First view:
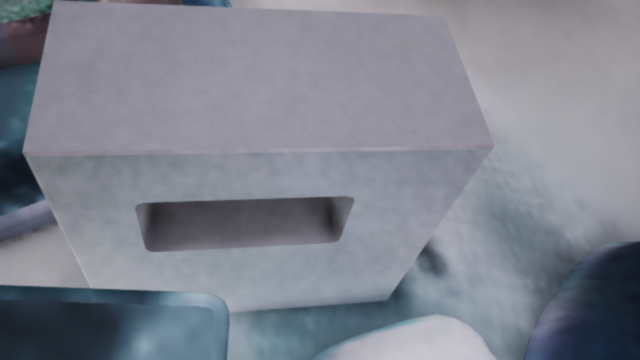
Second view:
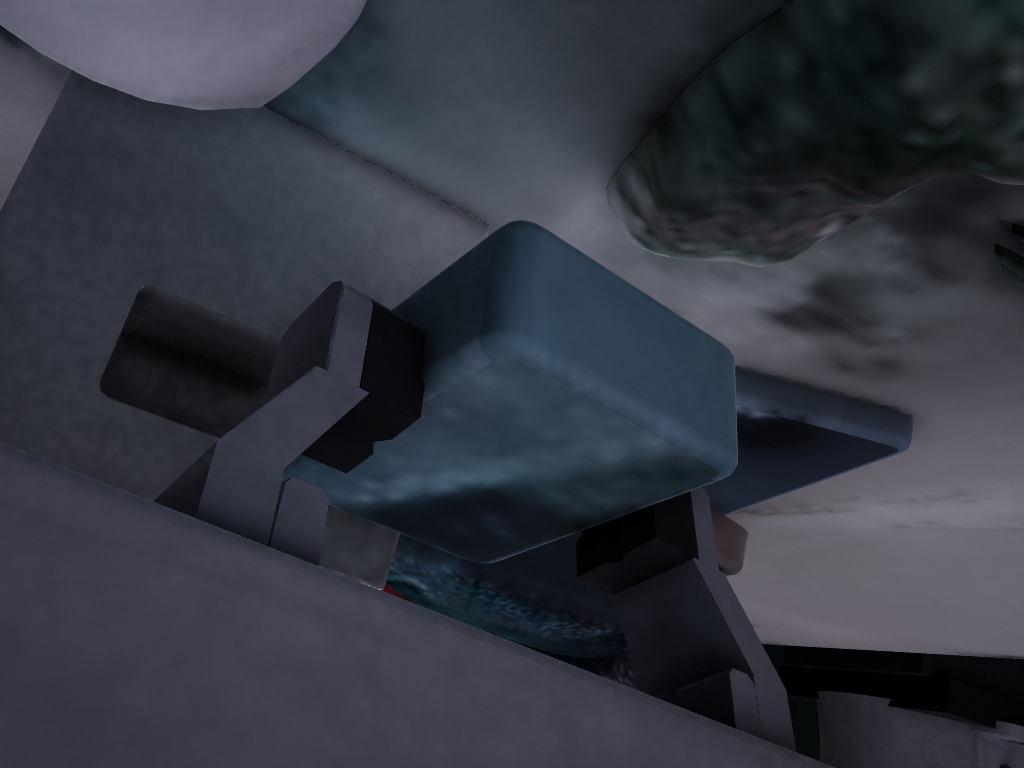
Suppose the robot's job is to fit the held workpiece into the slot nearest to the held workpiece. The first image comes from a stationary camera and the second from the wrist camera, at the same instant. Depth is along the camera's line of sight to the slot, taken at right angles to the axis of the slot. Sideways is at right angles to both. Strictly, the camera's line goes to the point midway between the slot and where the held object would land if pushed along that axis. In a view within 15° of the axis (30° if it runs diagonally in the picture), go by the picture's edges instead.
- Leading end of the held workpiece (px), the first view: (106, 295)
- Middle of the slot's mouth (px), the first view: (247, 225)
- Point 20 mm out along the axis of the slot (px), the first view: (253, 307)
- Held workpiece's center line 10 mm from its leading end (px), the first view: (97, 352)
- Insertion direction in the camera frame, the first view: [-0.13, -0.83, 0.54]
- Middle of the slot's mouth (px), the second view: (243, 384)
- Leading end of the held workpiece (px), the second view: (392, 477)
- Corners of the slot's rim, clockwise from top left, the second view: (142, 280), (370, 377), (337, 481), (94, 392)
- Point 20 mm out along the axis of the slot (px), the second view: (271, 362)
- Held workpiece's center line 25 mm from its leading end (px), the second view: (473, 432)
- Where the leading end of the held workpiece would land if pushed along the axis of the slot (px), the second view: (354, 487)
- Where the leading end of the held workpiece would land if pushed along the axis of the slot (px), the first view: (113, 203)
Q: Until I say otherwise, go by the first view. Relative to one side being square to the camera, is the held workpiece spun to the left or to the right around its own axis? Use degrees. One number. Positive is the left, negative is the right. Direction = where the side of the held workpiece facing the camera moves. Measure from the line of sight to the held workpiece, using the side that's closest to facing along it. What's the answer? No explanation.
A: 11.5
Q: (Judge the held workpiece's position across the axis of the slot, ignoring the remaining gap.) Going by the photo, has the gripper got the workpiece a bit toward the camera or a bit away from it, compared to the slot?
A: A bit toward the camera, 10.2 mm.
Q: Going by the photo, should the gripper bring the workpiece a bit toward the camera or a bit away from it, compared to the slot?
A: A bit away from the camera, 10.2 mm.
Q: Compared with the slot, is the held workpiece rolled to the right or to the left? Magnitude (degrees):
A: 0.3° right
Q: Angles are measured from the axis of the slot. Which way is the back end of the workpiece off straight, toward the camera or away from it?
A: Away from the camera, by 14.5°.
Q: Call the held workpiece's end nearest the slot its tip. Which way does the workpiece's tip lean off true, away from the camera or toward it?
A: Toward
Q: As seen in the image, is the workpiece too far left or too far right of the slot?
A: Too far left
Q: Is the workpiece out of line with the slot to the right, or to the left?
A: left
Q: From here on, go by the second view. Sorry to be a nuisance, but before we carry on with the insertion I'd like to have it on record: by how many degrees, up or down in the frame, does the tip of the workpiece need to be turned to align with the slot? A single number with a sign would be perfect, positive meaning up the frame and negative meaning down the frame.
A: +5.5°
